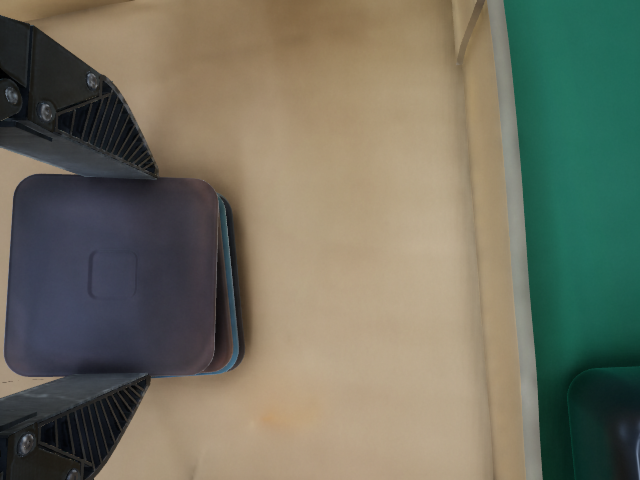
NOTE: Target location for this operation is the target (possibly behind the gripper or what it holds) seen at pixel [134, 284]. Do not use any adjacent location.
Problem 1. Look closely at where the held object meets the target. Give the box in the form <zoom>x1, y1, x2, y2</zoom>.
<zoom>0, 70, 380, 450</zoom>
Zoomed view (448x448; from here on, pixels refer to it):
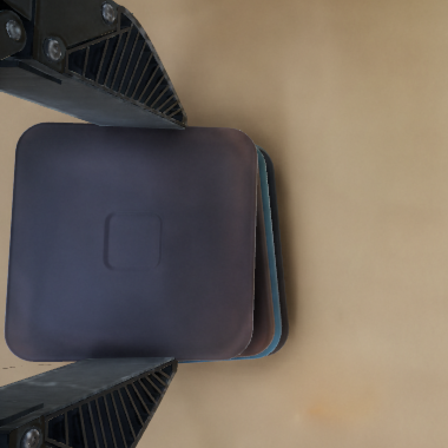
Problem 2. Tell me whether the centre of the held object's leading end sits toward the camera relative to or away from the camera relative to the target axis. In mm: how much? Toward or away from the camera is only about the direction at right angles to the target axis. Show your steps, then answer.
Leading end at (136, 241), target at (158, 253)
Gap along the axis ≈ 11.9 mm
Pushed straight on, it lands at (156, 239)
Its miss has a component of 0.3 px away from the camera
Scale that way ≈ 2.74 px/mm
Offset = 0.3 / 2.74 = 0.1 mm
=> Away, 0.1 mm
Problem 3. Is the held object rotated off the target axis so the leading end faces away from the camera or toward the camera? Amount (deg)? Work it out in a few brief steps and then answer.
Leading end at (136, 241)
10 mm back along its center line: (125, 240)
If it were straight, that would be at (117, 242)
The difference has a component of 7.9 px toward the camera
At about 3.06 px/mm, that's 7.9 / 3.06 = 2.6 mm
Its back end leans asin(2.6 / 10) = 15° that way, so its leading end points away from the camera
=> Away, 15°
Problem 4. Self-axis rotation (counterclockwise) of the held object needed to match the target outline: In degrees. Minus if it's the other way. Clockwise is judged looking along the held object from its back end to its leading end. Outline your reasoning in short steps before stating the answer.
Across its leading end, its midline runs from (131, 360) to (141, 125)
Matched to the target, that would run from (145, 359) to (127, 126)
So it's rolled about 7° clockwise
=> 7
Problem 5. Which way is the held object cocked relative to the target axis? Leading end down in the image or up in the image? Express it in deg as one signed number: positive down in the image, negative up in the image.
2
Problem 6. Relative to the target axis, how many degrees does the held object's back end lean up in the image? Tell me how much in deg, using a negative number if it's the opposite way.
2
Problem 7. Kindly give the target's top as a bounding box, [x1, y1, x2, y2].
[50, 130, 274, 370]
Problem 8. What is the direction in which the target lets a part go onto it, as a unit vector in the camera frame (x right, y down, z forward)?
[0.16, 0.02, 0.99]
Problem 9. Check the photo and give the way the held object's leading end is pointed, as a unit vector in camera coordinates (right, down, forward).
[-0.10, 0.08, 0.99]
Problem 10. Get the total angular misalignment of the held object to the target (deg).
15°
